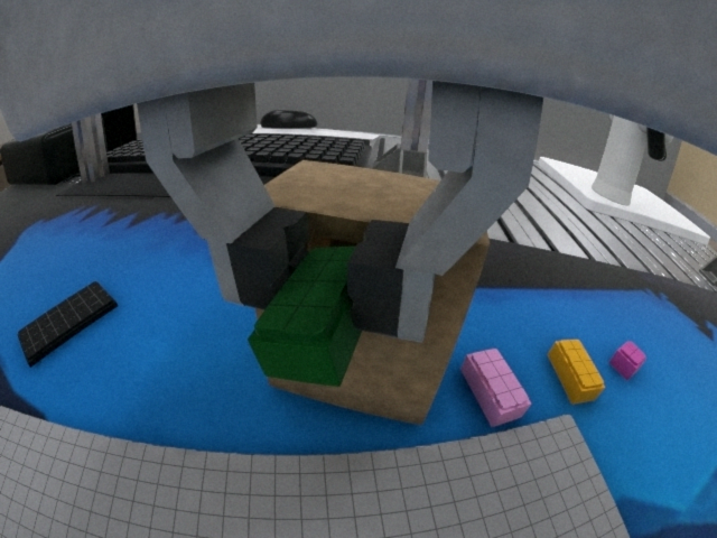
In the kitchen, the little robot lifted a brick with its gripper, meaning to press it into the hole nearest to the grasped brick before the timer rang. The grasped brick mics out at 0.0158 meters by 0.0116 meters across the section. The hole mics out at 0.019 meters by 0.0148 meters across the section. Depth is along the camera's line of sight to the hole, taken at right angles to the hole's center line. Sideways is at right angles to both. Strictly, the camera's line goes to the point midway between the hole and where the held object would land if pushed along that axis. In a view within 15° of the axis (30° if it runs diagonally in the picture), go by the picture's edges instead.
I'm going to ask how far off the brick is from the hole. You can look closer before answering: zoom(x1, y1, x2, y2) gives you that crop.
zoom(250, 190, 510, 450)
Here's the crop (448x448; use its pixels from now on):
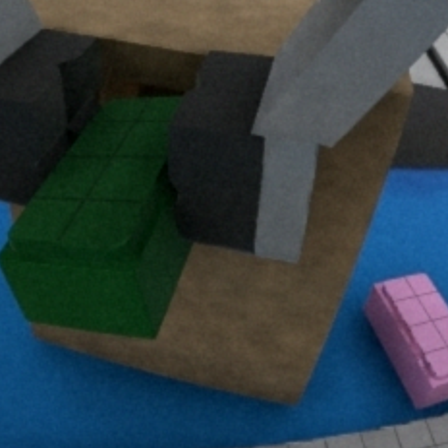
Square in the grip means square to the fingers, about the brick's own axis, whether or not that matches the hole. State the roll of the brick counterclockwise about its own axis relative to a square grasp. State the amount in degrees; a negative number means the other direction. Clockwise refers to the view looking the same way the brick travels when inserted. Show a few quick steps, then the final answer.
Across its leading end, its midline runs from (113, 129) to (217, 127)
Square in the fingers, that would run from (111, 120) to (218, 136)
So it's rolled about 11° counterclockwise
Answer: +11
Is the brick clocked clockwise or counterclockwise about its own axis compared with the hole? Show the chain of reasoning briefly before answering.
Across its leading end, its midline runs from (113, 129) to (217, 127)
Matched to the hole, that would run from (111, 117) to (218, 140)
So it's rolled about 15° counterclockwise
Answer: counterclockwise
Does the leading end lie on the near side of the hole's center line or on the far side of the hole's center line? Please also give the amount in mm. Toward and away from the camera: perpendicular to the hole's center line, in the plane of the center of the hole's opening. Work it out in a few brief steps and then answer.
Leading end at (163, 128), hole at (159, 130)
Gap along the axis ≈ 3.2 mm
Pushed straight in, it lands at (169, 117)
Its miss has a component of 17.2 px to the near side
Scale that way ≈ 5.58 px/mm
Offset = 17.2 / 5.58 = 3.1 mm
Answer: 3.1 mm to the near side
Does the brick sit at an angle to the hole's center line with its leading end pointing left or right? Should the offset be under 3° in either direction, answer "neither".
neither
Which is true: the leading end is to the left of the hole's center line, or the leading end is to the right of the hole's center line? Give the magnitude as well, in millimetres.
0.4 mm right
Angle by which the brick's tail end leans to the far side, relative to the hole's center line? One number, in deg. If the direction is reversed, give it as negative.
0
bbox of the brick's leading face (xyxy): [108, 91, 222, 163]
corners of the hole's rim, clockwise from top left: (99, 75), (227, 99), (216, 183), (100, 157)
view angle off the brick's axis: 36°
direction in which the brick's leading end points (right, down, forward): [0.26, -0.52, 0.81]
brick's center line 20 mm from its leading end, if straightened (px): (114, 219)
